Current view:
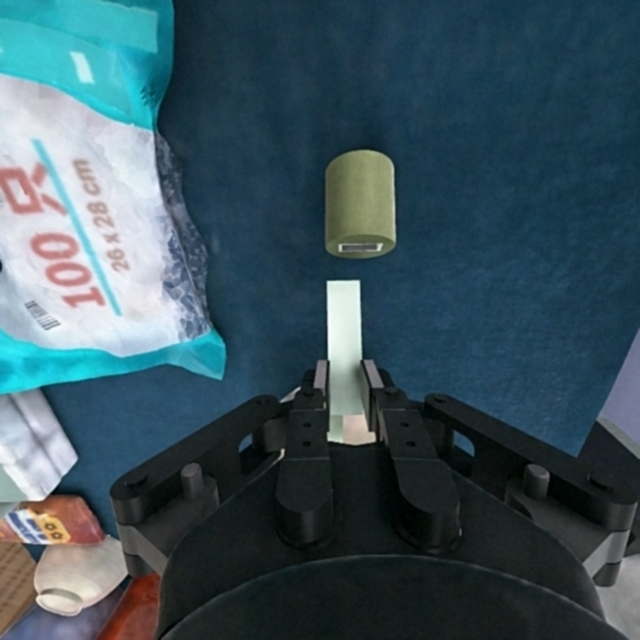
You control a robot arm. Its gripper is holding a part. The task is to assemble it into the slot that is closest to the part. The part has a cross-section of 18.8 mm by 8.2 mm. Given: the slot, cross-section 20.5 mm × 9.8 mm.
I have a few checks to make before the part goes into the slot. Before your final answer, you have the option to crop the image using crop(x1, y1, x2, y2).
crop(240, 210, 420, 390)
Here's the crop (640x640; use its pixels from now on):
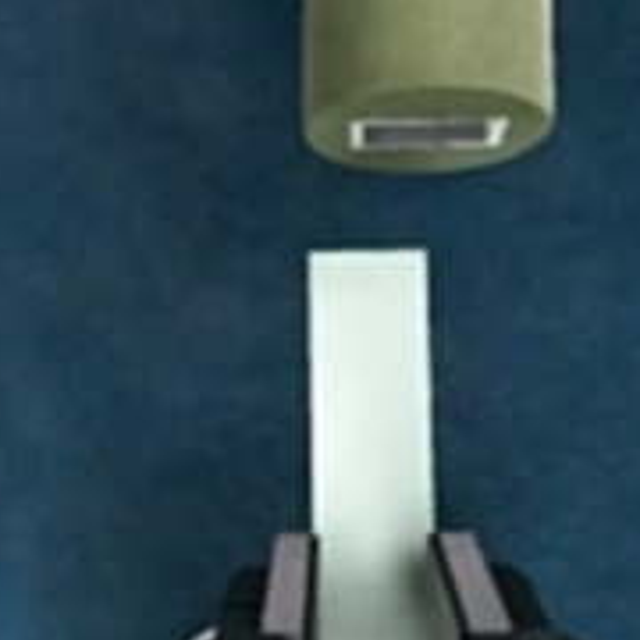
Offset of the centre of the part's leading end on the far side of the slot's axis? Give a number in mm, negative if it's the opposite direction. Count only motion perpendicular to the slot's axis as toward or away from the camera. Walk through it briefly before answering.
Leading end at (366, 257), slot at (426, 134)
Gap along the axis ≈ 17.9 mm
Pushed straight in, it lands at (365, 154)
Its miss has a component of 17.9 px away from the camera
Scale that way ≈ 2.08 px/mm
Offset = 17.9 / 2.08 = 8.6 mm
Answer: 8.6
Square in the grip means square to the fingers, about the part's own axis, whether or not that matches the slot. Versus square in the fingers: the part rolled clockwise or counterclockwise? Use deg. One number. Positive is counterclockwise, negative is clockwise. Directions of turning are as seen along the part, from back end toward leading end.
-1
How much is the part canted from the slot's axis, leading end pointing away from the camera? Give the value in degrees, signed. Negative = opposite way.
0
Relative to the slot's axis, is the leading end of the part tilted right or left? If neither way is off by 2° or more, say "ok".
ok
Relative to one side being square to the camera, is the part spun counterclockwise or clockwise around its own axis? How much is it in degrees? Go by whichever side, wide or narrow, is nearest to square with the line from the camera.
4° clockwise
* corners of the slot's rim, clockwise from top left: (363, 124), (495, 121), (487, 143), (362, 146)
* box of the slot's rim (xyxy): [362, 121, 495, 146]
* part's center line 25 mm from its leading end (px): (369, 405)
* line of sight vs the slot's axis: 70°
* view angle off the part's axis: 76°
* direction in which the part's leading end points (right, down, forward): [-0.01, -0.99, 0.11]
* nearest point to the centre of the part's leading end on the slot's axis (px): (428, 243)
